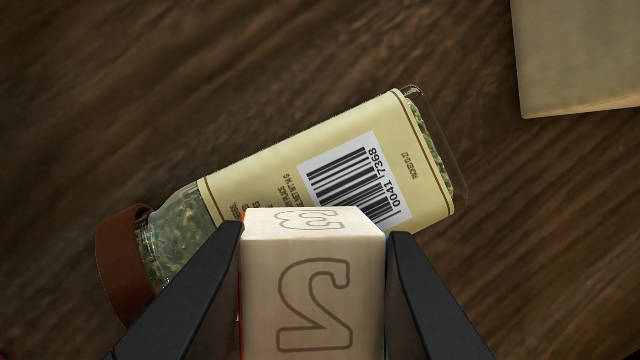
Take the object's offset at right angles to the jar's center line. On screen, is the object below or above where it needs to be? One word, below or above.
below

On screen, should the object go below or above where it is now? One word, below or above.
above

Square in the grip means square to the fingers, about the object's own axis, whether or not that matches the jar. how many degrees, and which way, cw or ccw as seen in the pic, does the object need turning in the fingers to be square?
4° cw

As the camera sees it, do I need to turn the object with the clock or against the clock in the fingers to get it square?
with

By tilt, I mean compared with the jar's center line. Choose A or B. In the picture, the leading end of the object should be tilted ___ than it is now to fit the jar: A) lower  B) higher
A

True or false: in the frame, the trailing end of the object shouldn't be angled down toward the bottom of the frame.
True
